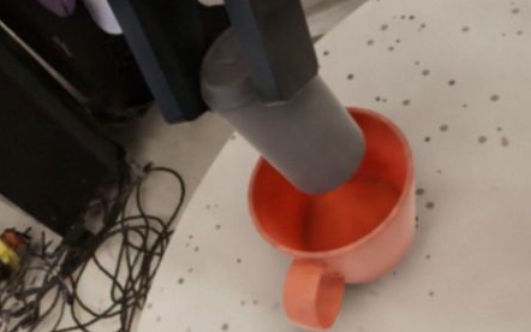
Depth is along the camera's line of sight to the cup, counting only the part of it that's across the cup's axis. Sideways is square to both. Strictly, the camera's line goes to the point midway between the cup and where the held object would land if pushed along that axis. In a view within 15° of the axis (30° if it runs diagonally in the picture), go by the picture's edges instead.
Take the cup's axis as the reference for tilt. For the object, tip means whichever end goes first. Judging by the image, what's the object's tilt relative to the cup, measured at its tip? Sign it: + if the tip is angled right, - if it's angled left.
8.0°

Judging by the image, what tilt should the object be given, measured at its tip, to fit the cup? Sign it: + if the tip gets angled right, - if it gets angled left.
-8.0°

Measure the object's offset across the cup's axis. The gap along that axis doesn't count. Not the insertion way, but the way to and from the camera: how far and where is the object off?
3 mm too far from the camera

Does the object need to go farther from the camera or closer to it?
Closer to the camera, by 3 mm.

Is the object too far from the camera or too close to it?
Too far from the camera, by 3 mm.

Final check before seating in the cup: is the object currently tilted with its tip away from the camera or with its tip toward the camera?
It is tilted with its tip 3.9° toward the camera.

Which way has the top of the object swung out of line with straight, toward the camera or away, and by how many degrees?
Away from the camera, 3.9°

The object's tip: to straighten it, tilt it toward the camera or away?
Away, by 3.9°.

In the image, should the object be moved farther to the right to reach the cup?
No

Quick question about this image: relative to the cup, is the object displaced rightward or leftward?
It's displaced rightward.

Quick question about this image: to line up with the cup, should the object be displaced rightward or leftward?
It should be displaced leftward.
